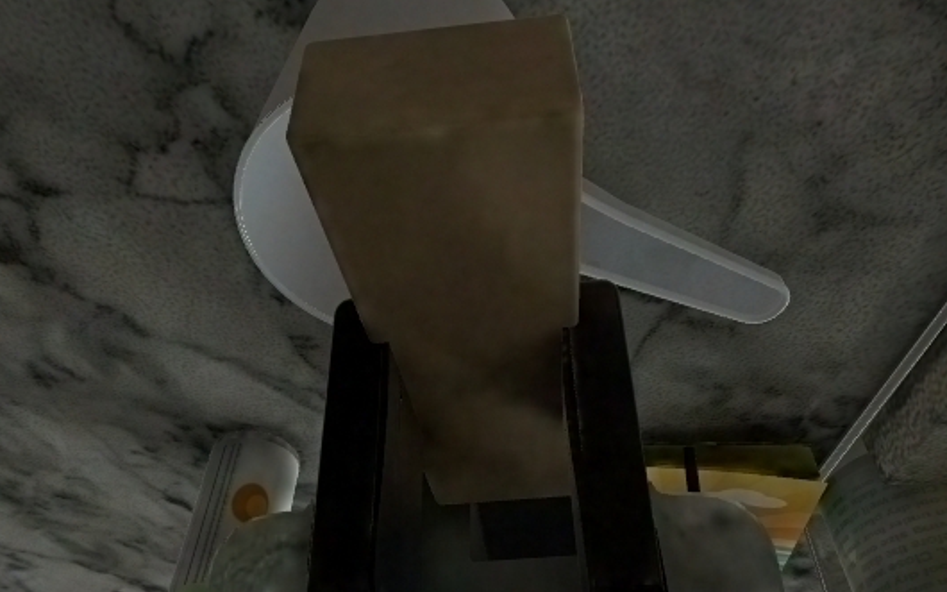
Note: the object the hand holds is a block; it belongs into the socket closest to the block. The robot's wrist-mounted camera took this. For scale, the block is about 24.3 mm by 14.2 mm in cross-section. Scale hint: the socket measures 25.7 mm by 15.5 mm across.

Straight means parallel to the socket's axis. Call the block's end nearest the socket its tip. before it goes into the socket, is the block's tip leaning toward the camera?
no

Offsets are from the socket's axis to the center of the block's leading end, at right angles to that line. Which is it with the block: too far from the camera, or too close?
Too far from the camera, 7.7 mm.

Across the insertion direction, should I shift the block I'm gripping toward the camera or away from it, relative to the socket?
I should shift it toward the camera.

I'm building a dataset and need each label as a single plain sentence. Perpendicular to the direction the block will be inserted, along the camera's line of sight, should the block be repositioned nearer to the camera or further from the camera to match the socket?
It should be repositioned nearer to the camera.

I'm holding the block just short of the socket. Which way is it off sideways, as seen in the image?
Left.

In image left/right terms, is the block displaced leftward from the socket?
Yes

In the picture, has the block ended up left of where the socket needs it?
Yes
